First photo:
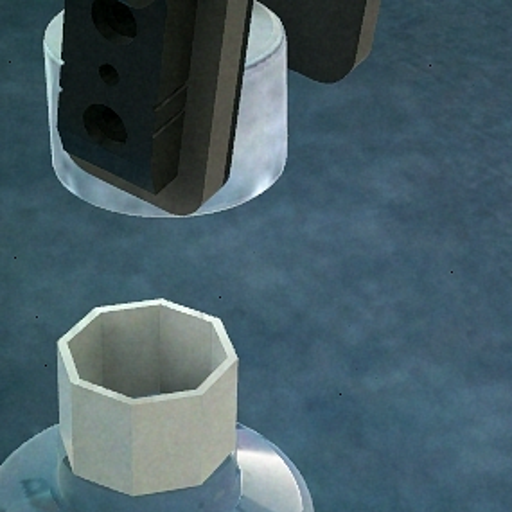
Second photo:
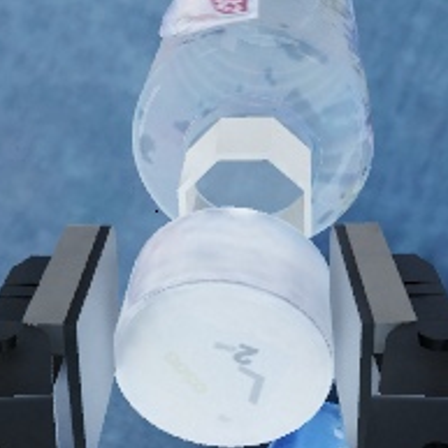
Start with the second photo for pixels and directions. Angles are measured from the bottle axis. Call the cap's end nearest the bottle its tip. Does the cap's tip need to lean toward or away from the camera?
It needs to lean away from the camera.
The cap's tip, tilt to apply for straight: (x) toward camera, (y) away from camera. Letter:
y
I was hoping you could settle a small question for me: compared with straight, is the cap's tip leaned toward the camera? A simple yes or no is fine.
Yes
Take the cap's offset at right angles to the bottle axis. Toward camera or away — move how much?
3.4 mm away from the camera.
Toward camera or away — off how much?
3.4 mm toward the camera.
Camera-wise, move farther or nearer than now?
Farther
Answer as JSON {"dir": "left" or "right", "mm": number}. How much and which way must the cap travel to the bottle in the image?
{"dir": "right", "mm": 0.7}
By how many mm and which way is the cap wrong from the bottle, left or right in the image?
0.7 mm left
